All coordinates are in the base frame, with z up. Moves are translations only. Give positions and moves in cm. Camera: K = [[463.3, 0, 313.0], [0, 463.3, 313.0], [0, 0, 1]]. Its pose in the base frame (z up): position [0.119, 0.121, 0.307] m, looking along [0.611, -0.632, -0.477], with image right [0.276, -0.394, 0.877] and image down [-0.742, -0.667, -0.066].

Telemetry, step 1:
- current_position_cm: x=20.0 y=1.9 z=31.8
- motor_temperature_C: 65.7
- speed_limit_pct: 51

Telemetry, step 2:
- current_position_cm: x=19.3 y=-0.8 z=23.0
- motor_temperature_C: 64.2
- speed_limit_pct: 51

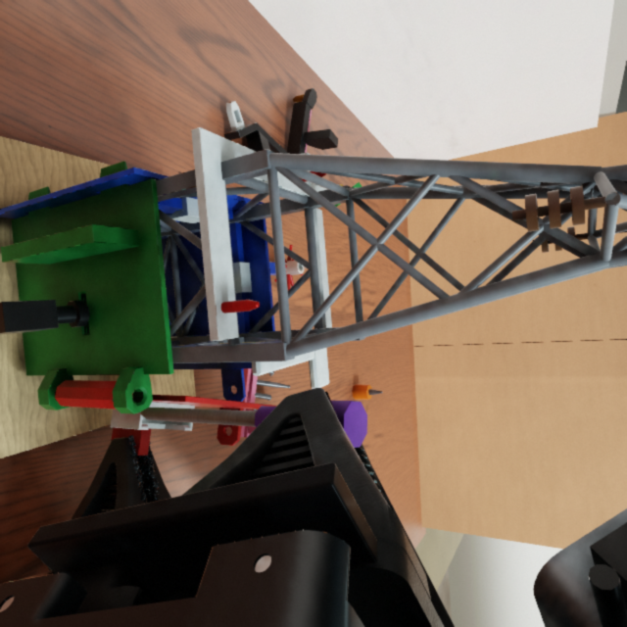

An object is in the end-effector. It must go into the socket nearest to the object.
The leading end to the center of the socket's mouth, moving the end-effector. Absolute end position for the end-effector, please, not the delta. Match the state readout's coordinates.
x=20.0 y=-0.4 z=22.6
